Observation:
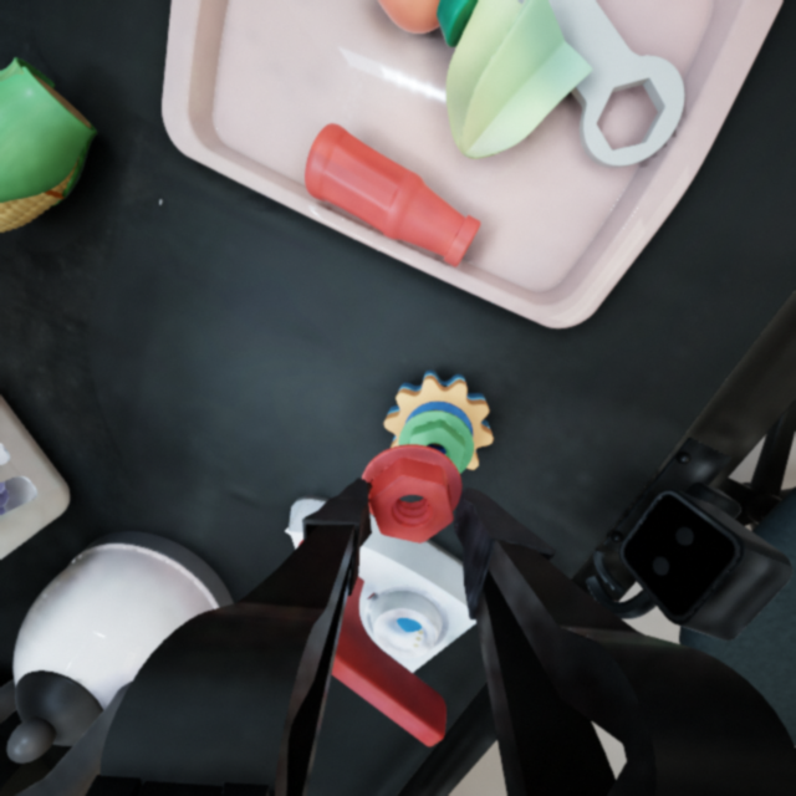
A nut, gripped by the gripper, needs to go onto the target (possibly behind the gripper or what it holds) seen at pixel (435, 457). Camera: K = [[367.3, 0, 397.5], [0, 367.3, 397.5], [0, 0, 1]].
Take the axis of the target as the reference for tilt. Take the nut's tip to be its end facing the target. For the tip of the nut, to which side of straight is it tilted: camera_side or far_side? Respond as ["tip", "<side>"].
["tip", "camera_side"]

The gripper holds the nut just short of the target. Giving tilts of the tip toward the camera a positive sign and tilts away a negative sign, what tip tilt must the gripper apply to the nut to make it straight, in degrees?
-7°

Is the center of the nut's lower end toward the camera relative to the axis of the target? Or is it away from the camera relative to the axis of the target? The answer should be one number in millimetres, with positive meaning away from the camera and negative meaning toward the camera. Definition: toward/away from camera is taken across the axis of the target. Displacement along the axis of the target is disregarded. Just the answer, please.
-2.9

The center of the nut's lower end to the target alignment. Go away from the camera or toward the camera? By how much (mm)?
2.9 mm away

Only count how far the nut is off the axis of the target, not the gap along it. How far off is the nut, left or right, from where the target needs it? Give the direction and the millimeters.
7.7 mm left

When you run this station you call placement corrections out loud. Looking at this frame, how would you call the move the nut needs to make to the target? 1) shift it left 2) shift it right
2

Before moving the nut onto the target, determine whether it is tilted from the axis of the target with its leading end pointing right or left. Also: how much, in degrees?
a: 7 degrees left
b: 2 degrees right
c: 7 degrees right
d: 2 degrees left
a

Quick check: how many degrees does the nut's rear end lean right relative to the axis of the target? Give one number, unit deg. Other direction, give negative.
7

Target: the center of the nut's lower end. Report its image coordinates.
[411, 486]

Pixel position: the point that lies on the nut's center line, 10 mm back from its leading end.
[411, 506]

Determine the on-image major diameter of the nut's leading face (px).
100

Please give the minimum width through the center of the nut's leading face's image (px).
82

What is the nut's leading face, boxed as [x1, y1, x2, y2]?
[361, 443, 461, 525]

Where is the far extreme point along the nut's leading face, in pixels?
[406, 525]

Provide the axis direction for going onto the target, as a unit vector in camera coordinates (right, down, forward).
[0.12, -0.27, 0.95]

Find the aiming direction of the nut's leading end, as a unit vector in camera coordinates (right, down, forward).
[0.01, -0.40, 0.92]

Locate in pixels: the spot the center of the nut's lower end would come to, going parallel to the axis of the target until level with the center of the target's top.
[417, 448]

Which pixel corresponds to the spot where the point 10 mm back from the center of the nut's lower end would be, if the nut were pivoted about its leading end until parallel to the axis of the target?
[408, 502]

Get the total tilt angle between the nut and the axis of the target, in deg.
10
